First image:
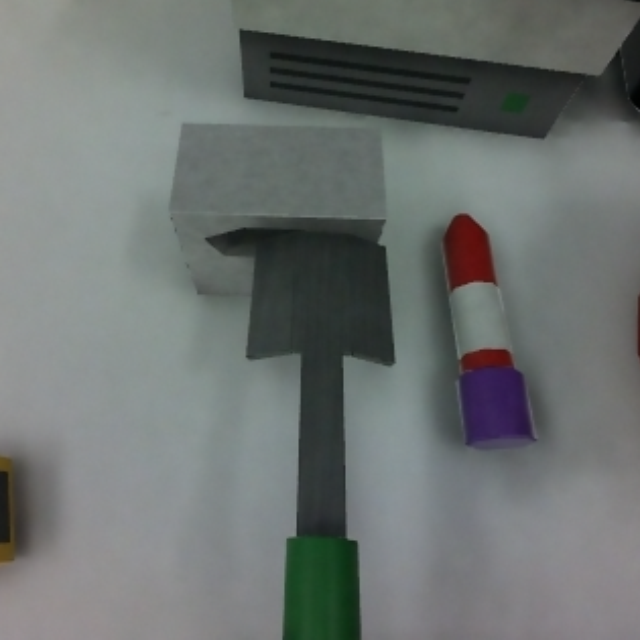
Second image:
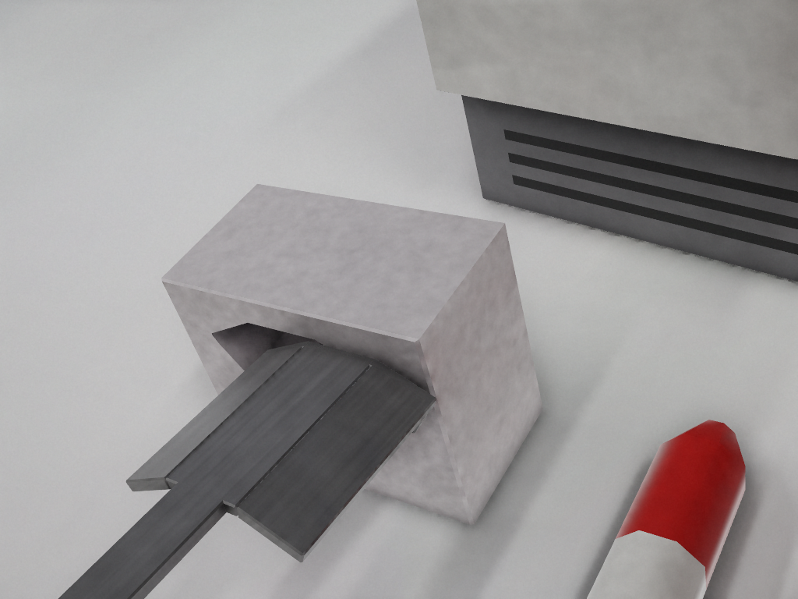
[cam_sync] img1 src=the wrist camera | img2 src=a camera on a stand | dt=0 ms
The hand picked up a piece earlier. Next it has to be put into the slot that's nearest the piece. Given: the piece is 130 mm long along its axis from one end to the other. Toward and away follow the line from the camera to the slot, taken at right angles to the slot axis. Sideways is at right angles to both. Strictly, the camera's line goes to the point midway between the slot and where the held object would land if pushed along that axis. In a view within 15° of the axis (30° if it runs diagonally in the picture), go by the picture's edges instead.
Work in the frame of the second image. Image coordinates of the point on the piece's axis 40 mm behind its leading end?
(202, 532)
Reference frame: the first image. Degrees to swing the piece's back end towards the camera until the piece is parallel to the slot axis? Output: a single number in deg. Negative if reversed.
-7
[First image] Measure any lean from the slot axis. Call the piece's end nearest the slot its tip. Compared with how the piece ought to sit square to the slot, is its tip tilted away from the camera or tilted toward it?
Away from the camera
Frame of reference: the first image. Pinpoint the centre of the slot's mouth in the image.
(272, 243)
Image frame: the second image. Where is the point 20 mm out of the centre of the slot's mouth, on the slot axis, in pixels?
(229, 437)
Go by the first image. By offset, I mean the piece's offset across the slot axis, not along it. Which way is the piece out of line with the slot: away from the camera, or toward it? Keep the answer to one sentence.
It is out of line toward the camera.
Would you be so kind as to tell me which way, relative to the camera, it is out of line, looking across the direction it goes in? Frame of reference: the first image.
Toward the camera
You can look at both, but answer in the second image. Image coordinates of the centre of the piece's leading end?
(349, 378)
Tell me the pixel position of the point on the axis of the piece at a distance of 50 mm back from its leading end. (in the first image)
(319, 408)
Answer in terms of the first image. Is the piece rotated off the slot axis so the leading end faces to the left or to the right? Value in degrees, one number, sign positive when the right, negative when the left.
+1
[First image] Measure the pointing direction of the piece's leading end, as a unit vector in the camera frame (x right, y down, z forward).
[0.04, -0.85, 0.52]
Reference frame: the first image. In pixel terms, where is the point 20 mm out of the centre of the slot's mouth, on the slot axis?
(269, 304)
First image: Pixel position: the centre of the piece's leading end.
(320, 246)
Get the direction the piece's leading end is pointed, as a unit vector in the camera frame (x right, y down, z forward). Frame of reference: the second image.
[0.54, -0.54, 0.65]
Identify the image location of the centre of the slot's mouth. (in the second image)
(293, 361)
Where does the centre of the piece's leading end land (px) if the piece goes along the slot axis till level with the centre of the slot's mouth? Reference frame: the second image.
(353, 374)
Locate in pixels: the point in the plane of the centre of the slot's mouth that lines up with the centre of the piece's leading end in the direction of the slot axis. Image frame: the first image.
(320, 243)
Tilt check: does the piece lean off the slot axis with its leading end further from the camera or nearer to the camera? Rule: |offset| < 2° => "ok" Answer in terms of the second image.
further
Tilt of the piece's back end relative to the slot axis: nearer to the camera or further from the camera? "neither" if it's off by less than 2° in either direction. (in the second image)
nearer
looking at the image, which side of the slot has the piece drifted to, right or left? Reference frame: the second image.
right
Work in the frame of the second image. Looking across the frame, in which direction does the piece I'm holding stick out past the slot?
To the right.
